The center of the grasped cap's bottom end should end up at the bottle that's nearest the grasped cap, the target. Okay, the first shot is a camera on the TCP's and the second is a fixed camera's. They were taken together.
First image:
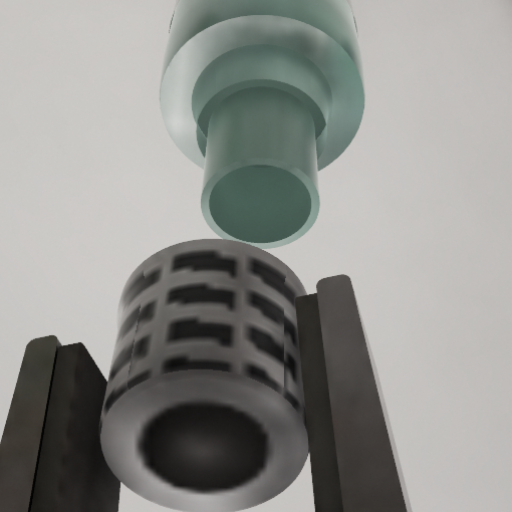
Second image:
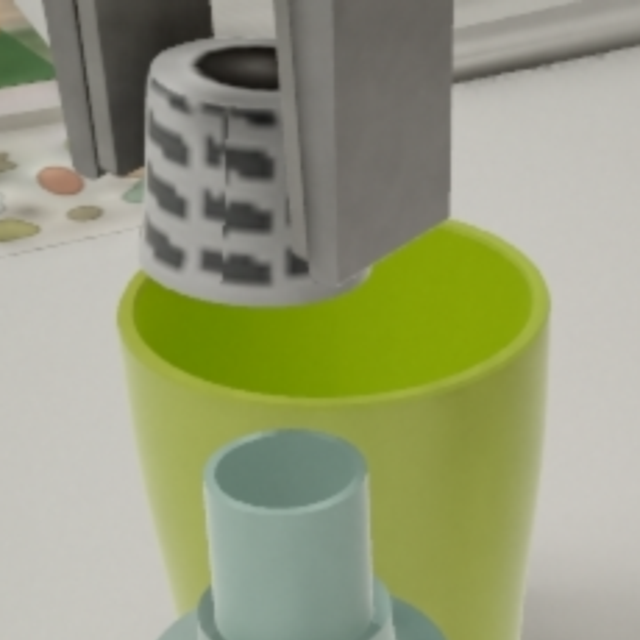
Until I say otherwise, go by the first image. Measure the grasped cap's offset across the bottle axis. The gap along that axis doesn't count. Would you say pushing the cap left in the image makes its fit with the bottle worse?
Yes
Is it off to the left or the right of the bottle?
left
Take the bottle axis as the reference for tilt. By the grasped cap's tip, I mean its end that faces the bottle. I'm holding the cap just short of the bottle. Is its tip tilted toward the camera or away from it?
Away from the camera.
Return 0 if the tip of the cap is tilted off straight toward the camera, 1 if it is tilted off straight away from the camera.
1
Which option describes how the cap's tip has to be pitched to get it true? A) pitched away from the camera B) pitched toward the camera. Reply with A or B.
B
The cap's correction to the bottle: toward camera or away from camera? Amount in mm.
Away from camera, 0.9 mm.
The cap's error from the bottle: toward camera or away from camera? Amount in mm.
Toward camera, 0.9 mm.
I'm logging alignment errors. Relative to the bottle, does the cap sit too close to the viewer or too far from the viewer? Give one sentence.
It sits too close to the viewer.
